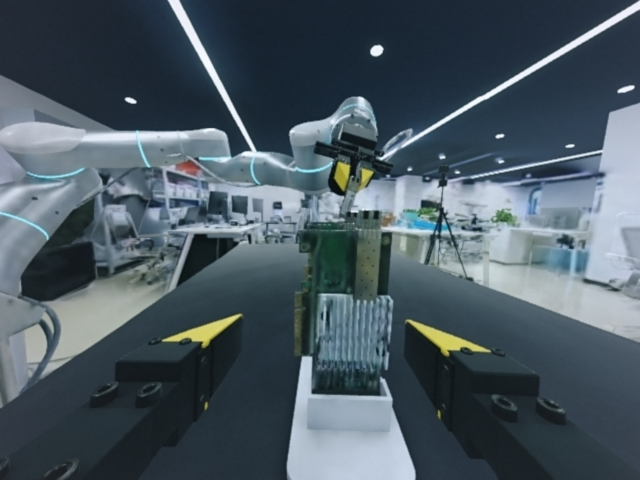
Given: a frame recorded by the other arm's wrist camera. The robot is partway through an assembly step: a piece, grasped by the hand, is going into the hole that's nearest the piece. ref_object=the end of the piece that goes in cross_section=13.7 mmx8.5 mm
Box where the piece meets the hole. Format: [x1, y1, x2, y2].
[290, 160, 390, 260]
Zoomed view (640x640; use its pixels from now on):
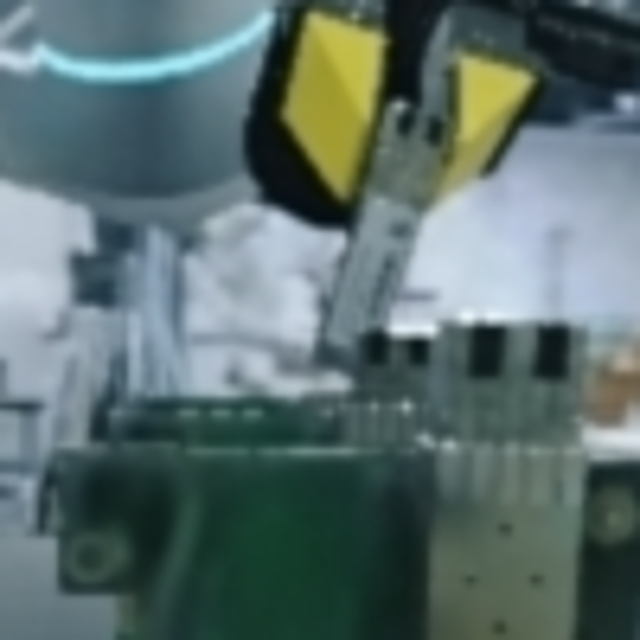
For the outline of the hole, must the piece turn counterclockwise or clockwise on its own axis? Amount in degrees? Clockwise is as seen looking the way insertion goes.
Hard to tell from this view: somewhere between 29° clockwise and 19° counterclockwise. I'd look again from closer, or from another side.
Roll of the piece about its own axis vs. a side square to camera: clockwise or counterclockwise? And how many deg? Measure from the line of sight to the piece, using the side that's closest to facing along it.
Hard to tell from this view: probably between 31° clockwise and 16° counterclockwise. A closer look or another angle would help.
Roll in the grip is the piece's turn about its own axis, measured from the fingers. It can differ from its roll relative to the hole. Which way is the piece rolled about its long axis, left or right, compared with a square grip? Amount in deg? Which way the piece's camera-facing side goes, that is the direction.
Hard to tell from this view: somewhere between 10° left and 37° right. A closer look or another angle would help.
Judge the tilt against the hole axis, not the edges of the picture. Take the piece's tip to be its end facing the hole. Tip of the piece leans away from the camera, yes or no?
Yes
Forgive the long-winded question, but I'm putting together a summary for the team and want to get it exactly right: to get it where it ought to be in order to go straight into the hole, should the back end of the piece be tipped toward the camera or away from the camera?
Away
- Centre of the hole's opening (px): (339, 390)
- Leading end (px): (337, 370)
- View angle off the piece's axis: 77°
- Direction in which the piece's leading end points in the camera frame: [-0.27, 0.90, 0.35]
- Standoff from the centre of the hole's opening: 4.4 mm
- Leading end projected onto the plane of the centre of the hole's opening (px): (336, 390)
